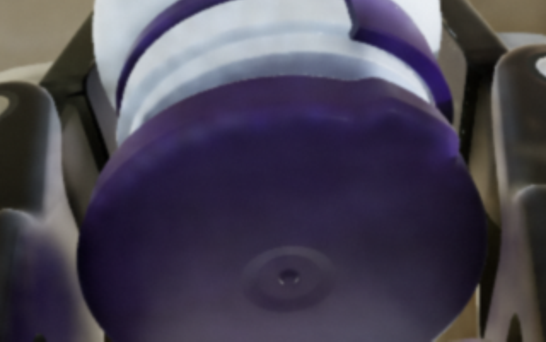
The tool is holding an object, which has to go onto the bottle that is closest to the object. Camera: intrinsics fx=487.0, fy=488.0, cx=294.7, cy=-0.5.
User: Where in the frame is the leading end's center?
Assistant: (289, 231)

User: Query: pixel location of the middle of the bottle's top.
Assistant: (287, 164)

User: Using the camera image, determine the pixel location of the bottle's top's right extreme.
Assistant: (438, 142)

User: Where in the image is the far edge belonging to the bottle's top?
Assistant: (296, 239)

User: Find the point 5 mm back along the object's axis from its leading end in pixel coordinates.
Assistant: (292, 276)

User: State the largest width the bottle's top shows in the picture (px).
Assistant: 311

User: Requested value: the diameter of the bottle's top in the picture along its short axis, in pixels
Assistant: 184

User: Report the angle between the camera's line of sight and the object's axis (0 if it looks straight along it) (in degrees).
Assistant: 50

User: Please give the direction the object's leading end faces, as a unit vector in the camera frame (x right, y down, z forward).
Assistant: [-0.07, -0.41, 0.91]

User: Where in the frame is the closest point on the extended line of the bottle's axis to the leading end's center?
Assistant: (295, 230)

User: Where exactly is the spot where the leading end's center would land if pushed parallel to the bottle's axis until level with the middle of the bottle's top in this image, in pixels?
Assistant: (281, 165)

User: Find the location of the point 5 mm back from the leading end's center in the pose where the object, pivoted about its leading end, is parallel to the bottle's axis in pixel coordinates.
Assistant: (295, 283)

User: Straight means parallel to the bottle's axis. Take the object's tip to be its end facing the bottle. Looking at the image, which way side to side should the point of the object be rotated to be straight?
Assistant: Left

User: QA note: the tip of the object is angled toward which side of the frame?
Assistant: Right

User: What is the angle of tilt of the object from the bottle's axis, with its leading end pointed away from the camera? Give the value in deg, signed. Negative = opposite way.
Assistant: 14

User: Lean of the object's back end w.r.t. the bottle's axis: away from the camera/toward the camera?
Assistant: Toward

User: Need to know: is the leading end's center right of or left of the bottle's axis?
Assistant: Left

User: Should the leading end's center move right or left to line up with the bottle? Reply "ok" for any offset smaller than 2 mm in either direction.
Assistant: ok
